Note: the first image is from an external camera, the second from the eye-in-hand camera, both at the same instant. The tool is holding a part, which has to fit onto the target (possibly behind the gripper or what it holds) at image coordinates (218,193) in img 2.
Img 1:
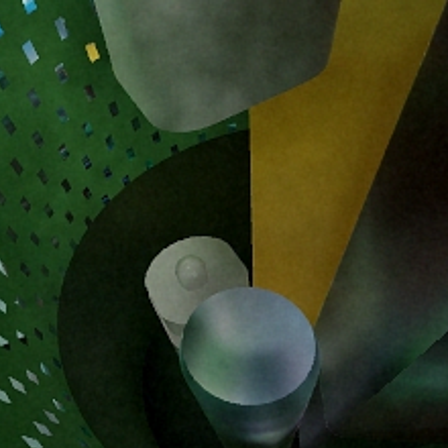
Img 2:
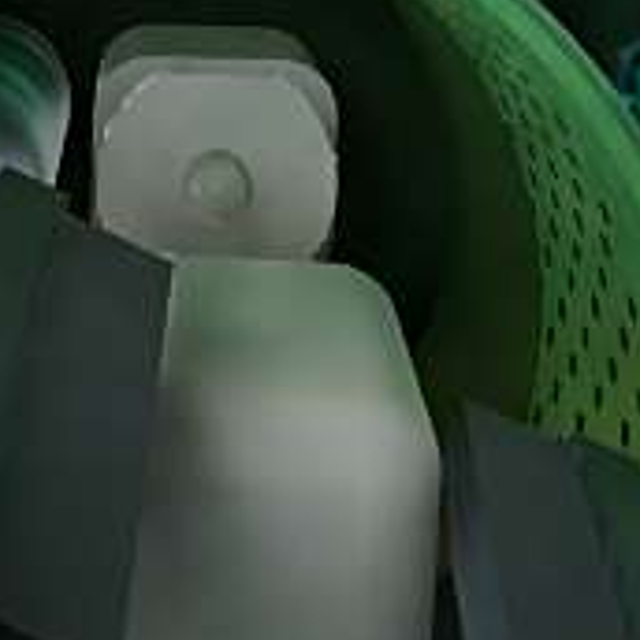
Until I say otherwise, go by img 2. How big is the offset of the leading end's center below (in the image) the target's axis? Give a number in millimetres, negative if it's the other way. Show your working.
Leading end at (242, 397), target at (218, 193)
Gap along the axis ≈ 30.8 mm
Pushed straight on, it lands at (228, 306)
Its miss has a component of 113.2 px down in the image
Scale that way ≈ 12.05 px/mm
Offset = 113.2 / 12.05 = 9.4 mm
Final answer: +9.4
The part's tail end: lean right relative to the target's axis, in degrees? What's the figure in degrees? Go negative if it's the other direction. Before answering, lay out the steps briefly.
Leading end at (242, 397)
30 mm back along its center line: (251, 539)
If it were straight, that would be at (262, 521)
The difference has a component of 10.7 px left
At about 16.95 px/mm, that's 10.7 / 16.95 = 0.6 mm
Its tail end leans asin(0.6 / 30) = 1° that way, so its leading end points right
Final answer: -1
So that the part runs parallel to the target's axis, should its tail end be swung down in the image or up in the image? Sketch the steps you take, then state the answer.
Leading end at (242, 397)
30 mm back along its center line: (251, 539)
If it were straight, that would be at (262, 521)
The difference has a component of 17.1 px down in the image
At about 16.93 px/mm, that's 17.1 / 16.93 = 1.0 mm
Its tail end leans asin(1.0 / 30) = 2° that way, so its leading end points up in the image
Final answer: up
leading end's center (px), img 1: (210, 64)
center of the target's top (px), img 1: (188, 261)
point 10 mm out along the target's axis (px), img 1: (177, 225)
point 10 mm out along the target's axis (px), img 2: (221, 214)
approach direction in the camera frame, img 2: [-0.02, -0.01, 1.00]
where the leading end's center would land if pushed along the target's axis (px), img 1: (230, 234)
